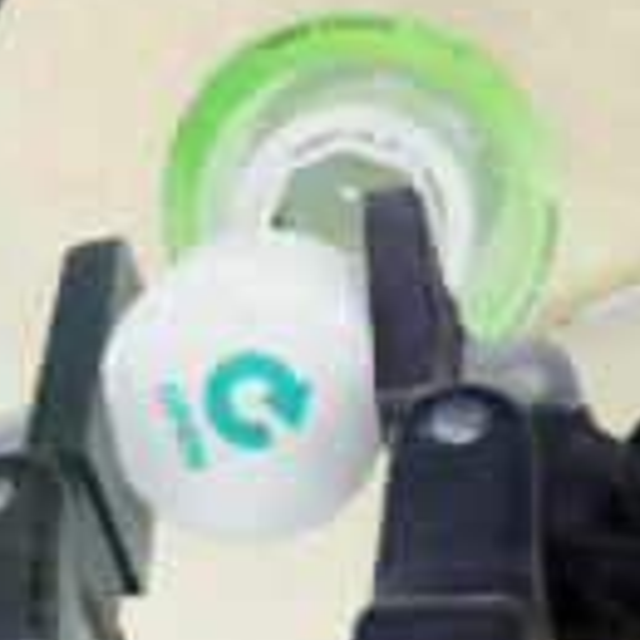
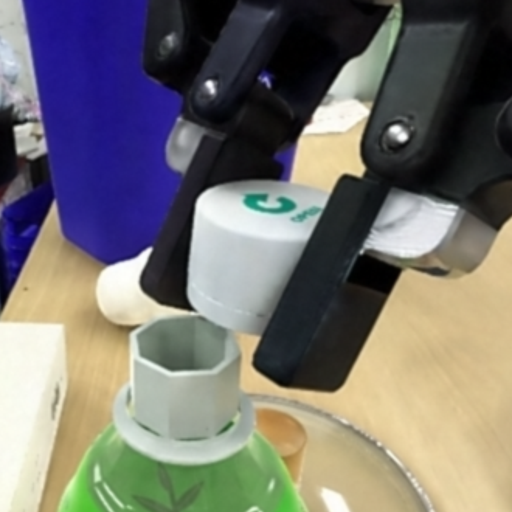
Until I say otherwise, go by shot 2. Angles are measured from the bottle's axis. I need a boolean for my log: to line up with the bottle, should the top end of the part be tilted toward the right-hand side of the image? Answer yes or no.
no
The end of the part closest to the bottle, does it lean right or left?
It leans left.
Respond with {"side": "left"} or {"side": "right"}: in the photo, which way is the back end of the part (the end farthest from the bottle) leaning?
{"side": "right"}
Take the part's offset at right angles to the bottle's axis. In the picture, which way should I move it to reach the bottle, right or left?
left
